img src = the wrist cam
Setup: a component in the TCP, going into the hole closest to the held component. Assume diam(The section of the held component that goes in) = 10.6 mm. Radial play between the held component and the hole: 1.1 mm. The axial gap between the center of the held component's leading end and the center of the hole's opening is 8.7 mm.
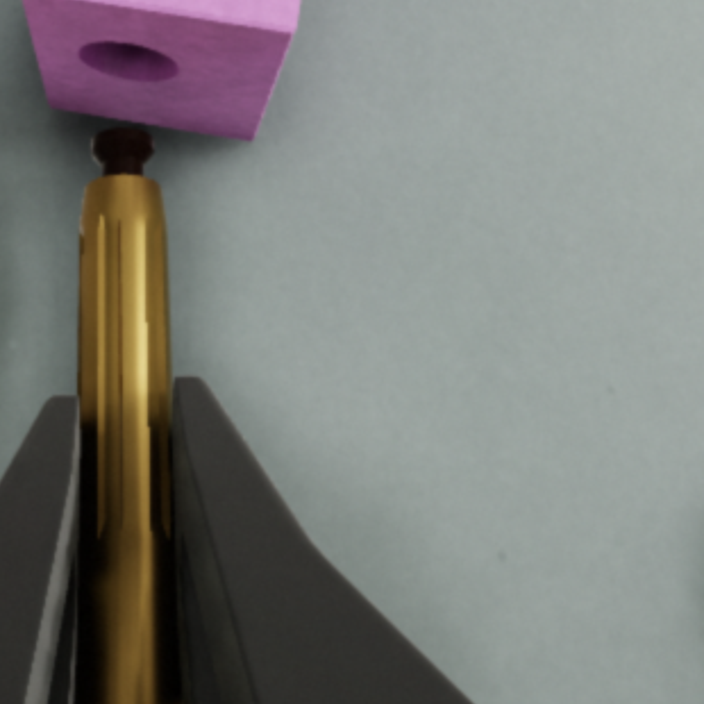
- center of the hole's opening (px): (128, 62)
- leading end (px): (122, 140)
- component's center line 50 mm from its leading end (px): (127, 583)
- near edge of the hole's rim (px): (131, 43)
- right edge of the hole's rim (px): (179, 71)
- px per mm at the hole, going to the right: 8.0
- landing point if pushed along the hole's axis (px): (134, 76)
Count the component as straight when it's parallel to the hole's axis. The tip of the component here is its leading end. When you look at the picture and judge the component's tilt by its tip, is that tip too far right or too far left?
The tip is too far left.
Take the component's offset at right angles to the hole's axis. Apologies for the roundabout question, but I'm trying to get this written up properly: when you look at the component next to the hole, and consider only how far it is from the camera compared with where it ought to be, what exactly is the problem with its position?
It's too far from the camera
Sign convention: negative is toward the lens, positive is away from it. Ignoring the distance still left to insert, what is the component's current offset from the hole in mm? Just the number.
4.7
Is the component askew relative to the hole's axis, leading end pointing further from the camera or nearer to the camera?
further
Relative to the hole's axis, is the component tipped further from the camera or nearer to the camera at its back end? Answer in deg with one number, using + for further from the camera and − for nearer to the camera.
-12
